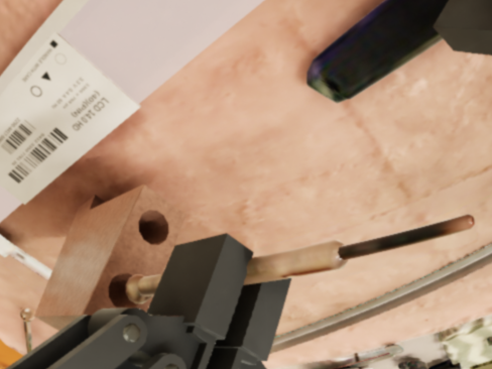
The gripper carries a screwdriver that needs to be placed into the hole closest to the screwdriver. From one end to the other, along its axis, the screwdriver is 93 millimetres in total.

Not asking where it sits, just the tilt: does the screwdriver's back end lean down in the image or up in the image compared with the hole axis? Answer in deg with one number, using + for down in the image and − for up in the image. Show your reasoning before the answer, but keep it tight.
Leading end at (137, 289)
50 mm back along its center line: (266, 271)
If it were straight, that would be at (266, 266)
The difference has a component of 4.2 px down in the image
At about 5.02 px/mm, that's 4.2 / 5.02 = 0.8 mm
Its back end leans asin(0.8 / 50) = 1° that way, so its leading end points up in the image
So: 1
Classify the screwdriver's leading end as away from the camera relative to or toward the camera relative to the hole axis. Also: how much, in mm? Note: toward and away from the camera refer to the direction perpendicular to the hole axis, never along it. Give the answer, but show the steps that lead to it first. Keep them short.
Leading end at (137, 289), hole at (125, 291)
Gap along the axis ≈ 12.1 mm
Pushed straight in, it lands at (116, 292)
Its miss has a component of 9.2 px toward the camera
Scale that way ≈ 2.96 px/mm
Offset = 9.2 / 2.96 = 3.1 mm
So: 3.1 mm toward
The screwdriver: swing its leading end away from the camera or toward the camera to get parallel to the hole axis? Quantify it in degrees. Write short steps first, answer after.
If it were straight, the screwdriver would be seen about 31° from end-on
It's seen about 30° from end-on
Its back end leans 31 - 30 = 1° toward the camera, so its leading end points away from the camera
So: 1 deg toward
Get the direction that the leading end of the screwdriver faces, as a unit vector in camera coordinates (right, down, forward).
[-0.58, 0.35, 0.73]
